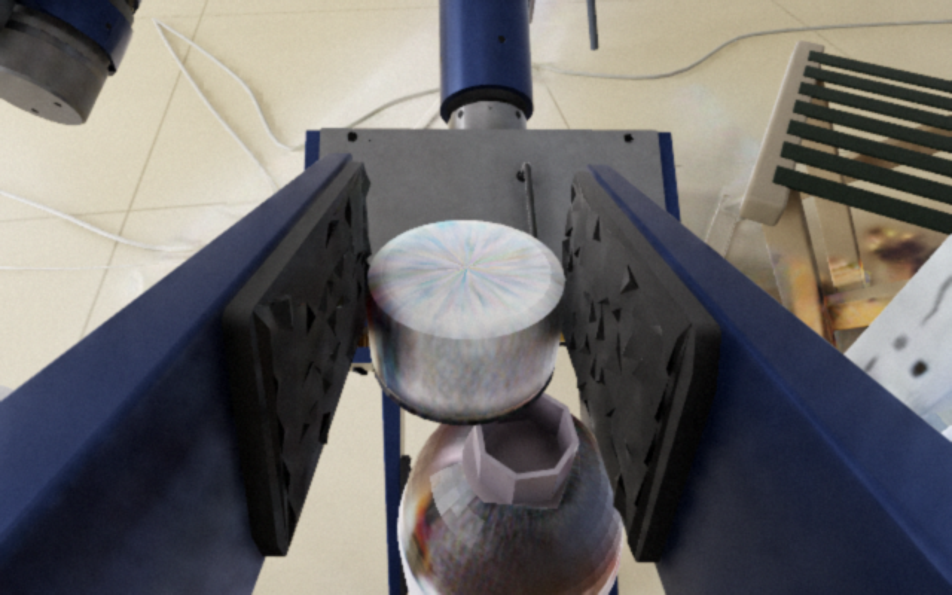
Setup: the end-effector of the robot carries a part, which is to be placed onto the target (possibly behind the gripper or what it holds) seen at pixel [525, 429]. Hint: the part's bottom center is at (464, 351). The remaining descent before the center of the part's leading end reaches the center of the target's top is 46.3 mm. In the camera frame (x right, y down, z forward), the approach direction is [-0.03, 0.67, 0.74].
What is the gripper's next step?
Tilt the part's tail end 8° closer to the camera, pivoting on its bottom. Shift the part 14 mm right and 13 mm farther from the camera. Then slide it straight on.
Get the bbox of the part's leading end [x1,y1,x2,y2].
[372, 294, 554, 425]
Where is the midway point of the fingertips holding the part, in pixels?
(466, 242)
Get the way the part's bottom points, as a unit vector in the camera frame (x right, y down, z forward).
[-0.03, 0.77, 0.63]
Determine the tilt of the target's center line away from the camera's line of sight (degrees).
30
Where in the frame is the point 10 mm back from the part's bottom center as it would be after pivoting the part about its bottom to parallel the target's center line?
(464, 314)
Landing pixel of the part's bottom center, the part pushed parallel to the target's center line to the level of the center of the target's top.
(461, 469)
